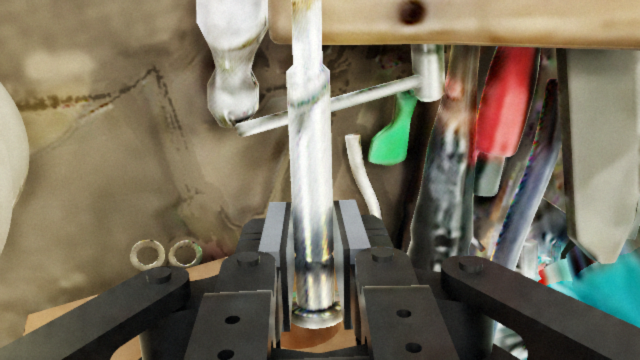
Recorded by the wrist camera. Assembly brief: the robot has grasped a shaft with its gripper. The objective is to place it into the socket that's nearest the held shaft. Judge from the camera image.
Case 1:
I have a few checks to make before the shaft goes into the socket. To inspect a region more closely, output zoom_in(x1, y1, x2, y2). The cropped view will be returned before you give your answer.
zoom_in(180, 60, 480, 360)
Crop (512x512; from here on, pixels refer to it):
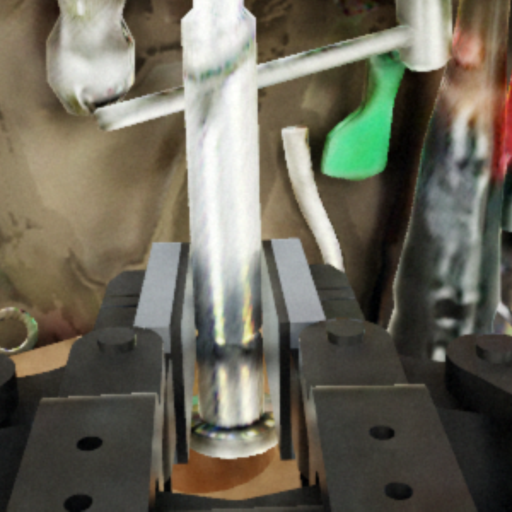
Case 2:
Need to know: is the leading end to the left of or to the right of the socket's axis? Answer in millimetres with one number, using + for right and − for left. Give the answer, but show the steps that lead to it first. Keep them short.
Leading end at (232, 433), socket at (211, 451)
Gap along the axis ≈ 1.5 mm
Pushed straight in, it lands at (233, 440)
Its miss has a component of 23.0 px right
Scale that way ≈ 5.45 px/mm
Offset = 23.0 / 5.45 = 4.2 mm
=> 4.2
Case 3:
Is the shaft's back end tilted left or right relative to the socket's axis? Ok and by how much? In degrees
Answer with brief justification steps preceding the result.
Leading end at (232, 433)
50 mm back along its center line: (223, 170)
If it were straight, that would be at (194, 175)
The difference has a component of 29.6 px right
At about 5.95 px/mm, that's 29.6 / 5.95 = 5.0 mm
Its back end leans asin(5.0 / 50) = 6° that way, so its leading end points left
=> Right, 6°
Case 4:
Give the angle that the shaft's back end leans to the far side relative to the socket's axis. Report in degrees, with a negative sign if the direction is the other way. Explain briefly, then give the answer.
If it were straight, the shaft would be seen about 57° from end-on
It's seen about 59° from end-on
Its back end leans 59 - 57 = 2° to the far side, so its leading end points to the near side
=> 2
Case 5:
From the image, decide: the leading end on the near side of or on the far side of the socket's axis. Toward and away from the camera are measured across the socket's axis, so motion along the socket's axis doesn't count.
Far side
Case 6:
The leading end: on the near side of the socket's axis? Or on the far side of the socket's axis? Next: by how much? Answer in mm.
Far side, 2.6 mm
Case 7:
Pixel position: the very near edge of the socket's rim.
(216, 492)
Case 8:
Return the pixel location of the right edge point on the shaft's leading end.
(285, 429)
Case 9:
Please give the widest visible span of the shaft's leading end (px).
104 px
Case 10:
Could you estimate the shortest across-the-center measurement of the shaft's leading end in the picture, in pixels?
56 px
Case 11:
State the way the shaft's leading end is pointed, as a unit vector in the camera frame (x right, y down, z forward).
[0.03, 0.96, 0.28]
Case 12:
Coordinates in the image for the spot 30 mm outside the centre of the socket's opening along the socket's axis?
(188, 302)
